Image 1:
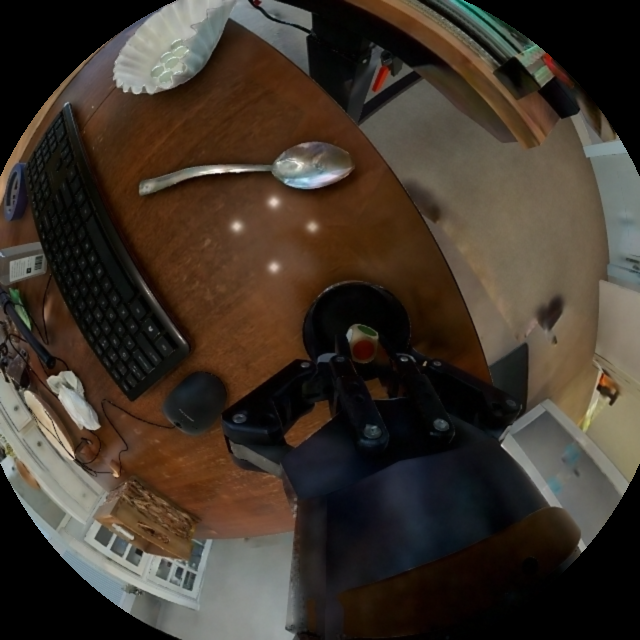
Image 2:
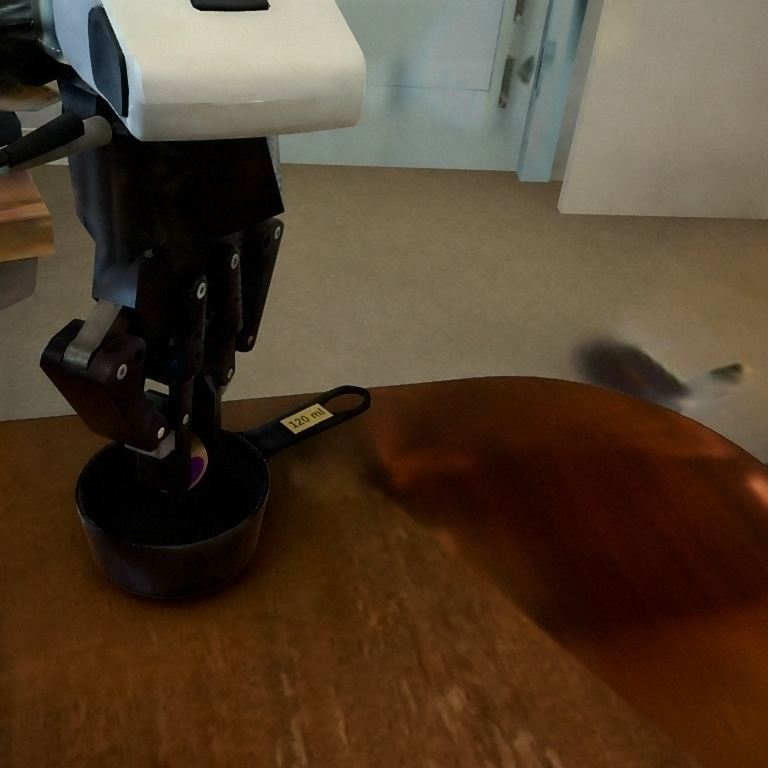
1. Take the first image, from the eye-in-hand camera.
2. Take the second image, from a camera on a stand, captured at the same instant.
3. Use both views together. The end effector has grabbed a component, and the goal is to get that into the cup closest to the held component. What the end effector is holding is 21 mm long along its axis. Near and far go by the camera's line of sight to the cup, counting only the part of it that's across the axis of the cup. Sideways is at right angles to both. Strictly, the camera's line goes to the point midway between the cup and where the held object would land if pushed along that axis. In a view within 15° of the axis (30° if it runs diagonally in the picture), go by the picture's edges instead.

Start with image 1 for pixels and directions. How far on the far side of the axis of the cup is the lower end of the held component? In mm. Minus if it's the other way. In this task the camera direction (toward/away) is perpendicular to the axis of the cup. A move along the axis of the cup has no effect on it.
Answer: 0
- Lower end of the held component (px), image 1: (359, 337)
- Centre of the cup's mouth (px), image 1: (358, 335)
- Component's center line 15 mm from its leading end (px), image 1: (362, 345)
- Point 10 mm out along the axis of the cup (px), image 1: (360, 341)
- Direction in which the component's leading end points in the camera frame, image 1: [0.01, -0.34, 0.94]
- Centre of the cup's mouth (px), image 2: (173, 481)
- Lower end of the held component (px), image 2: (174, 477)
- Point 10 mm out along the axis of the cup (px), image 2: (173, 464)
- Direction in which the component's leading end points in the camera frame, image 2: [-0.12, 0.79, 0.60]
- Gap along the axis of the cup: 2 mm
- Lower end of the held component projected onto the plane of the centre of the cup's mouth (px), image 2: (174, 480)
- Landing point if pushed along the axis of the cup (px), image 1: (358, 336)
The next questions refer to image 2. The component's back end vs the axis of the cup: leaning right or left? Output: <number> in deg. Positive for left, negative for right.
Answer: -1
